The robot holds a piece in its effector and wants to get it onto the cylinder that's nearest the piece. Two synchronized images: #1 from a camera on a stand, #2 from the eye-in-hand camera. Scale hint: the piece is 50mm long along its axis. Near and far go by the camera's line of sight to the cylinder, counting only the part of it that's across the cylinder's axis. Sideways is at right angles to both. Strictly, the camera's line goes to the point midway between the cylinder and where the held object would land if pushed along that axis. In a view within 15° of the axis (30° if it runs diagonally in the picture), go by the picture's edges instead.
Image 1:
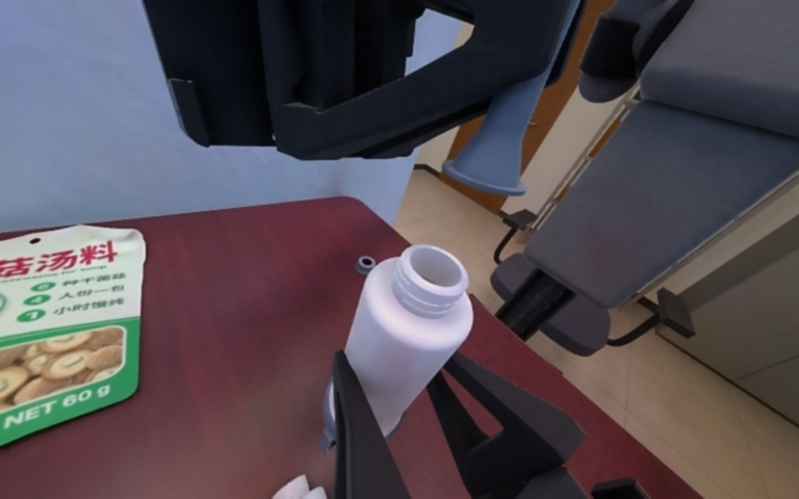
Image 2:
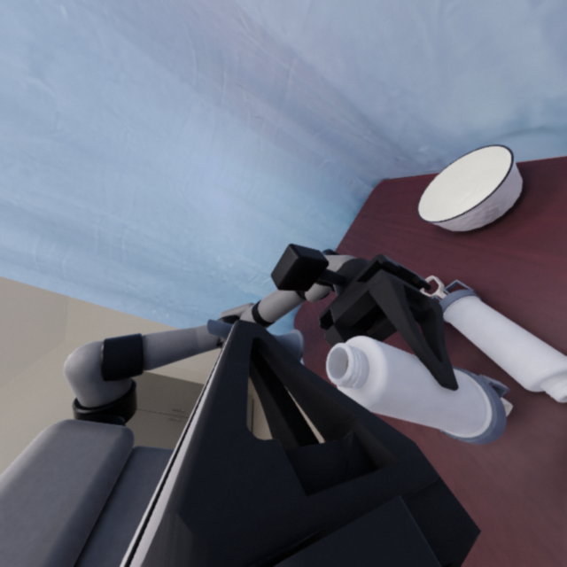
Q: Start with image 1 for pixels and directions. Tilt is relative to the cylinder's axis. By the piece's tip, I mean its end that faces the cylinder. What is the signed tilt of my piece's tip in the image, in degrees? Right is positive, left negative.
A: 5°
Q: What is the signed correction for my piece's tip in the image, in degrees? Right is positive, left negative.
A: -5°
